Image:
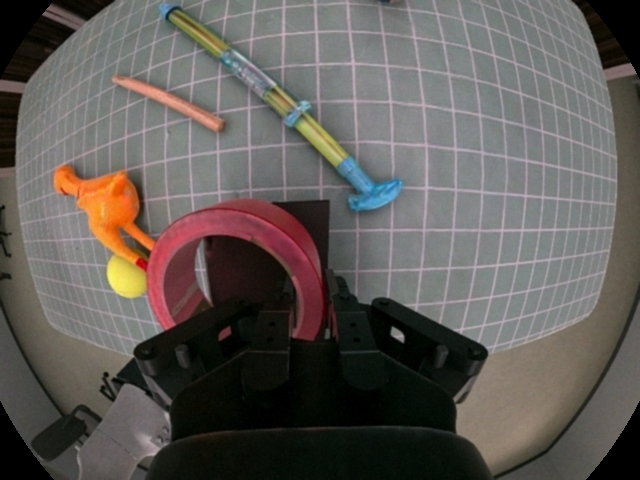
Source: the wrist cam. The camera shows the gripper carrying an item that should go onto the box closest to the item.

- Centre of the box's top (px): (262, 278)
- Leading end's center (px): (246, 273)
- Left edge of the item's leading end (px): (180, 272)
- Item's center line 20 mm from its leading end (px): (239, 286)
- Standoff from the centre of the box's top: 13.3 mm
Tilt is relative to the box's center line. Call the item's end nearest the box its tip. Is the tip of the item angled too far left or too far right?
Too far left
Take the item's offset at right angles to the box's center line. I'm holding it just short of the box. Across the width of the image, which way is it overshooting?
To the left.
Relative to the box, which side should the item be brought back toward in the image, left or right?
Right
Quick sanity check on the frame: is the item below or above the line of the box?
Above
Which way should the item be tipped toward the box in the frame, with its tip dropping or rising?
dropping
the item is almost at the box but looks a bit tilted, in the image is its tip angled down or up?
its tip is angled up.
